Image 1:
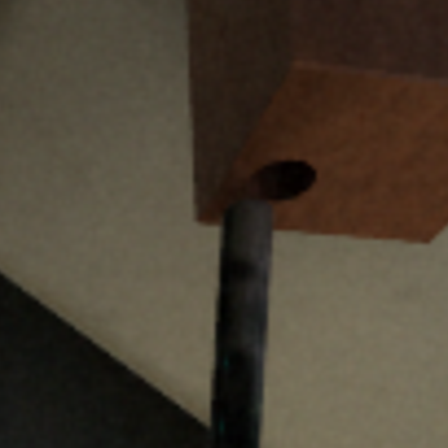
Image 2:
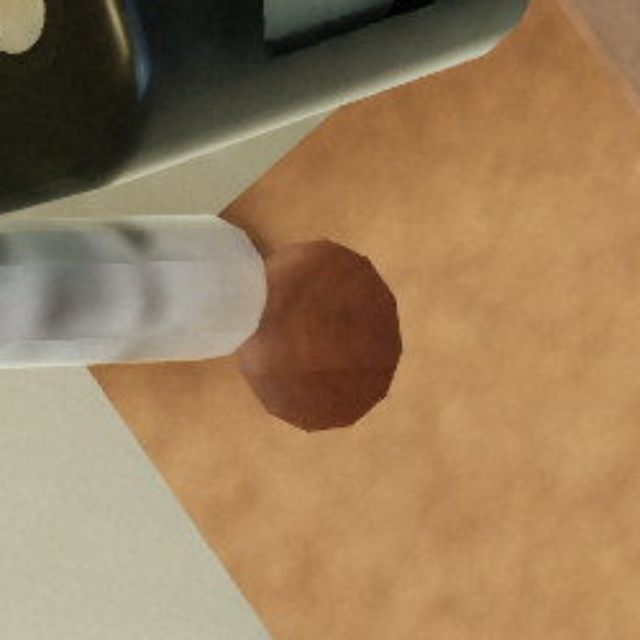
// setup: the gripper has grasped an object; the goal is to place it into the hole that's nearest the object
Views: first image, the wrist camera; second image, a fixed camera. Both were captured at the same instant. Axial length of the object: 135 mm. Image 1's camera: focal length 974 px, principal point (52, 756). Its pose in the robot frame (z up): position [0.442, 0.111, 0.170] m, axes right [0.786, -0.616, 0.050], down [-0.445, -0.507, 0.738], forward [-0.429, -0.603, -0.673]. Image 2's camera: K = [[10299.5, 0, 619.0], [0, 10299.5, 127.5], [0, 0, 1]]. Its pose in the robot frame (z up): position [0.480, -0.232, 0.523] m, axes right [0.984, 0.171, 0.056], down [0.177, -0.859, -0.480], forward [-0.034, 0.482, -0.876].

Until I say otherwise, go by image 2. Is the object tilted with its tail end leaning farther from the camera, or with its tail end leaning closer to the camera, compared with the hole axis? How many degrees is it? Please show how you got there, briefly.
If it were straight, the object would be seen about 28° from end-on
It's seen about 35° from end-on
Its tail end leans 35 - 28 = 7° farther from the camera, so its leading end points closer to the camera
Answer: farther, 7 degrees
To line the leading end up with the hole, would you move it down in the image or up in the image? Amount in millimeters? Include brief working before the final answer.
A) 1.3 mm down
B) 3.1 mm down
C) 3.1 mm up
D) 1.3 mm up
Leading end at (218, 286), hole at (317, 335)
Gap along the axis ≈ 3.7 mm
Pushed straight in, it lands at (248, 285)
Its miss has a component of 53.0 px up in the image
Scale that way ≈ 17.33 px/mm
Offset = 53.0 / 17.33 = 3.1 mm
Answer: B
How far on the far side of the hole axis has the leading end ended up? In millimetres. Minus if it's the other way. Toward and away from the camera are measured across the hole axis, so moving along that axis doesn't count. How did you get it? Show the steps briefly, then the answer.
Image 2: leading end at (218, 286), hole at (317, 335)
Image 1: leading end at (248, 207), hole at (281, 181)
Let g be the gap along the axis, d the offset away from image 2's camera, and s the offset downward in image 2
s ≈ -3.1 mm
In image 2 it looks 5.6 mm out along the axis: 0.47 g + 0.88 d = 5.6
In image 1 it looks 2.8 mm out along the axis: 0.85 g + 0.24 d + 0.46 s = 2.8
Solving: g = 3.7 mm, d = 4.4 mm
Answer: 4.4
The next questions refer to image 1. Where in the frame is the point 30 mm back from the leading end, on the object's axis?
(238, 393)
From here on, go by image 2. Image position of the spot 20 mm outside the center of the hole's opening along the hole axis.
(150, 343)
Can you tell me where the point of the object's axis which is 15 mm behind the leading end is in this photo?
(65, 293)
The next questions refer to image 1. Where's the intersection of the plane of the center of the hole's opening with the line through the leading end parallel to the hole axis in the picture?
(247, 185)
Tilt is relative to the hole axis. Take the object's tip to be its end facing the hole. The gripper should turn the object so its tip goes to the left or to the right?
So the tip goes to the left.
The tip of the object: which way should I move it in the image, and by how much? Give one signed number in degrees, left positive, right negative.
6°
